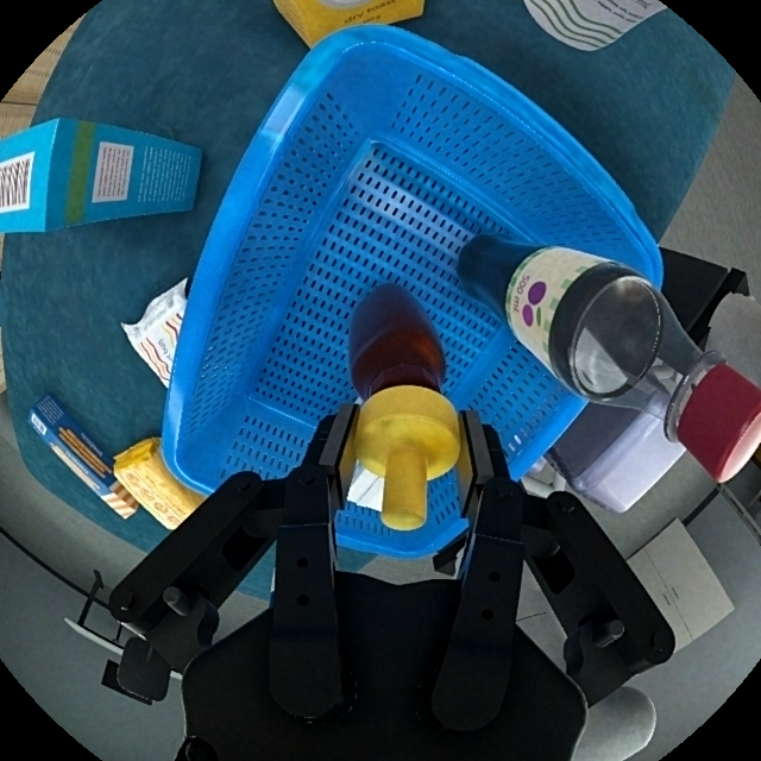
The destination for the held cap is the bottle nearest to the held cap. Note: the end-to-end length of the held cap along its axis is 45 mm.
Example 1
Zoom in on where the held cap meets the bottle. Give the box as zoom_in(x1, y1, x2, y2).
zoom_in(220, 300, 490, 570)
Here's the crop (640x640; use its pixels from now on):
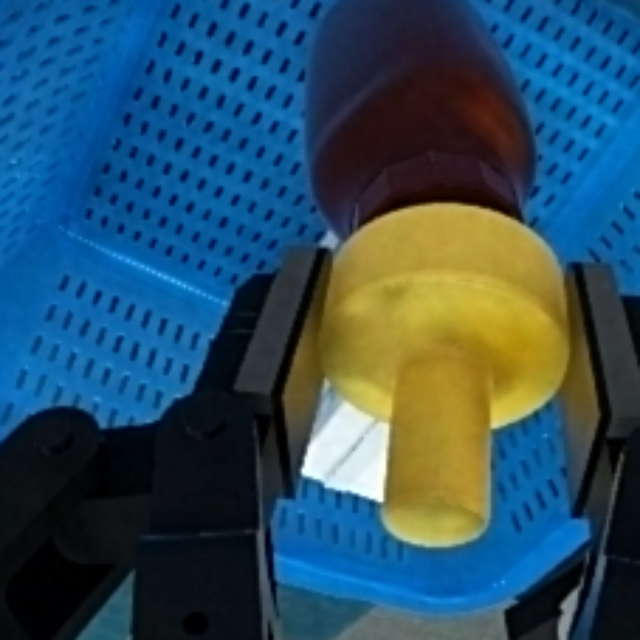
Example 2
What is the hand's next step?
Tilt the held cap's rear end 10° right and 8° towards the camera, pivoting on its leading end. Move the held cap 2.7 mm away from the camera. Then push it straight on.
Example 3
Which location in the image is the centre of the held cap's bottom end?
[446, 292]
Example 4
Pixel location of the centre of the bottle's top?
[442, 256]
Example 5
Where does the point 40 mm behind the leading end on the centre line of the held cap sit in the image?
[436, 498]
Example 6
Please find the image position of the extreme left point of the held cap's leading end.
[333, 301]
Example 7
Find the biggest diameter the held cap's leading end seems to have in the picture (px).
234 px
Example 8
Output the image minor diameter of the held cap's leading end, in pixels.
162 px
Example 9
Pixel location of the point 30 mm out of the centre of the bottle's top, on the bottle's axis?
[464, 361]
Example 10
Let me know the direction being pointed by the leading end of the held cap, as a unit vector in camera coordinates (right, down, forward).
[0.09, -0.62, 0.78]
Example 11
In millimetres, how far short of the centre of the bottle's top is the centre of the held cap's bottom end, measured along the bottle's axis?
14.9 mm
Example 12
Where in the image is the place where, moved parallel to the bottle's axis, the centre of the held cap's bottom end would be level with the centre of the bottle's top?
[437, 245]
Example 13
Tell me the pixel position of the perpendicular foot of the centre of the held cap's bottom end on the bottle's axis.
[452, 304]
